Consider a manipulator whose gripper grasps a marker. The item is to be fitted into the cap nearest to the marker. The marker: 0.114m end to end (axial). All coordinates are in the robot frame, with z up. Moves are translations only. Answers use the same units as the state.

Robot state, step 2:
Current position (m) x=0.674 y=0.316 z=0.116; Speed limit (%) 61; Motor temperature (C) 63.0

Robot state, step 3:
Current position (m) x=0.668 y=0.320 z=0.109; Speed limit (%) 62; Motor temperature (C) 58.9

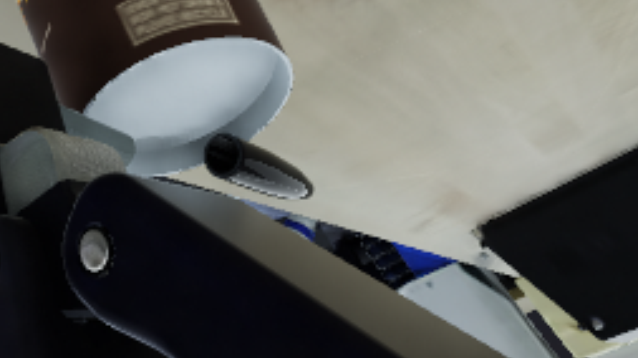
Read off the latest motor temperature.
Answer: 58.9 C

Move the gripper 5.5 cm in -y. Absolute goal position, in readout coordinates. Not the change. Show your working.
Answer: Now at x=0.668 y=0.320 z=0.109
Move by x=0.000 y=-0.055 z=0.000
x: 0.668 + 0.000 = 0.668
y: 0.320 - 0.055 = 0.265
z: 0.109 + 0.000 = 0.109
Answer: x=0.668 y=0.265 z=0.109

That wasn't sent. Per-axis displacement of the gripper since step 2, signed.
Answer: x=-0.006 y=0.004 z=-0.007
